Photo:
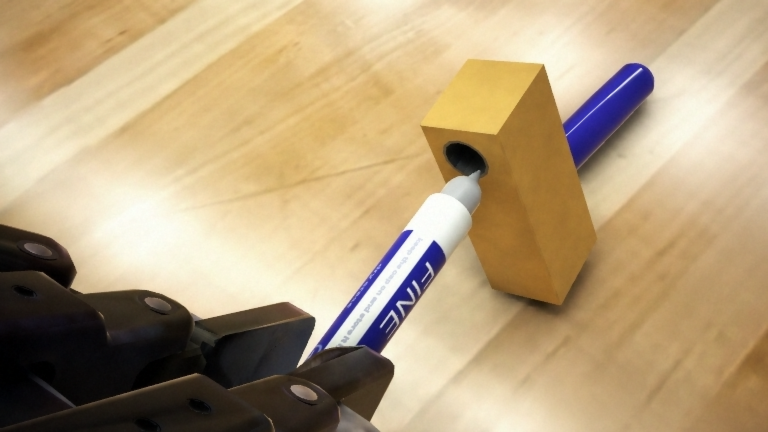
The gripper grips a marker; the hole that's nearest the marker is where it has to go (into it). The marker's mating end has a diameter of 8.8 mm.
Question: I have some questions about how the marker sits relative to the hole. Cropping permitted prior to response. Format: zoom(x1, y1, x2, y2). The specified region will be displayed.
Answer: zoom(400, 100, 610, 310)
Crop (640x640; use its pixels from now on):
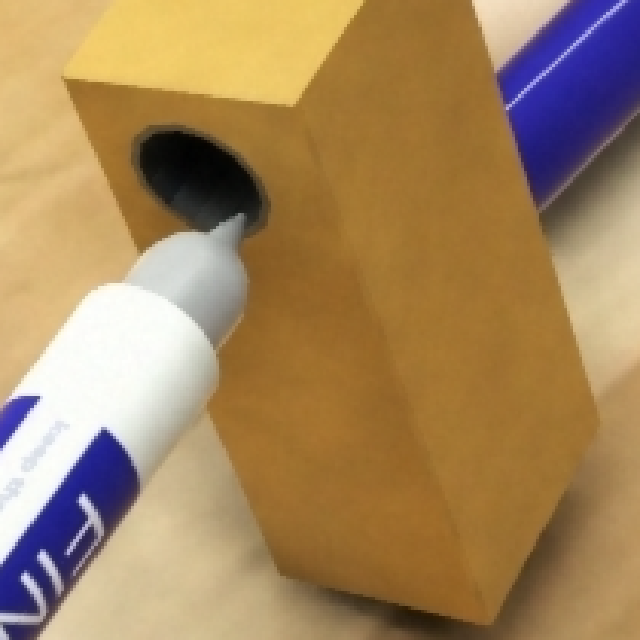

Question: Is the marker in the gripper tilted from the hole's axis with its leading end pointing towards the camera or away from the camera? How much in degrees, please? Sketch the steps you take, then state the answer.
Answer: Leading end at (242, 217)
30 mm back along its center line: (46, 484)
If it were straight, that would be at (49, 507)
The difference has a component of 15.8 px towards the camera
At about 6.48 px/mm, that's 15.8 / 6.48 = 2.4 mm
Its rear end leans asin(2.4 / 30) = 5° that way, so its leading end points away from the camera
Answer: Away, 5 deg

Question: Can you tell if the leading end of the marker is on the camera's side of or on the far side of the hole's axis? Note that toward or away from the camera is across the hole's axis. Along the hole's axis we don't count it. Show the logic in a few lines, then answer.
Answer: Leading end at (242, 217), hole at (199, 182)
Gap along the axis ≈ 1.7 mm
Pushed straight in, it lands at (252, 202)
Its miss has a component of 12.0 px towards the camera
Scale that way ≈ 7.39 px/mm
Offset = 12.0 / 7.39 = 1.6 mm
Answer: Camera's side

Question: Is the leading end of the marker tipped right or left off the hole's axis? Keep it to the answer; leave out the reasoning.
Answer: Right

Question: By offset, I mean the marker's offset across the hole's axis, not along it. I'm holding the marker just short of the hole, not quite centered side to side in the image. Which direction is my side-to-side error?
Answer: Rightward.

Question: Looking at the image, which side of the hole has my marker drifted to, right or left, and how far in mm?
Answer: Right, 4.2 mm
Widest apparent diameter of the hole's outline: 137 px
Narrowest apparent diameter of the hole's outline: 77 px
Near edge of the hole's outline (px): (222, 148)
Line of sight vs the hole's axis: 56 deg
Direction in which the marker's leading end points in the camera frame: [0.52, -0.66, 0.55]
